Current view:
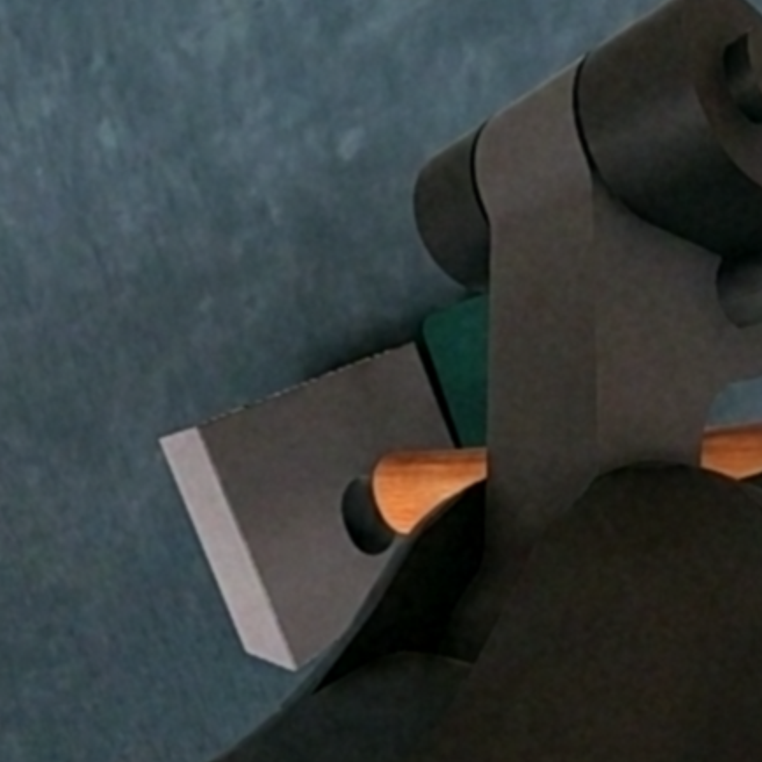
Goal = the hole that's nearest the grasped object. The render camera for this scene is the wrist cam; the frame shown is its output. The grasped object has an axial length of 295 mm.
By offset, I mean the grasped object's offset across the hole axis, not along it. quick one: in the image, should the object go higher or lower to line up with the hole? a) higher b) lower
b
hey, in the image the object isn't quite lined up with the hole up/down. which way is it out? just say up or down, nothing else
up
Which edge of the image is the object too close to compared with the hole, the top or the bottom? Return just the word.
top
